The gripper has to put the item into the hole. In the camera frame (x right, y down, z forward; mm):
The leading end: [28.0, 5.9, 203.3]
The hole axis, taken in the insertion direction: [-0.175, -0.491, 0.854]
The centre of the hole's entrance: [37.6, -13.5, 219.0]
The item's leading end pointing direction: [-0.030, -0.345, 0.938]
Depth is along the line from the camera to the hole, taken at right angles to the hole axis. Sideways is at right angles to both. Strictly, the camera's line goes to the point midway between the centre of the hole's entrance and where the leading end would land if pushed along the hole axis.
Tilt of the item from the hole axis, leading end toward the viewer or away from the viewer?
away
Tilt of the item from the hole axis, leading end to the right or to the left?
right
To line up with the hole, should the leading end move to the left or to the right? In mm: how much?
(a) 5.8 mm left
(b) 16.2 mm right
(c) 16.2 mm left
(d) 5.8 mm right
b
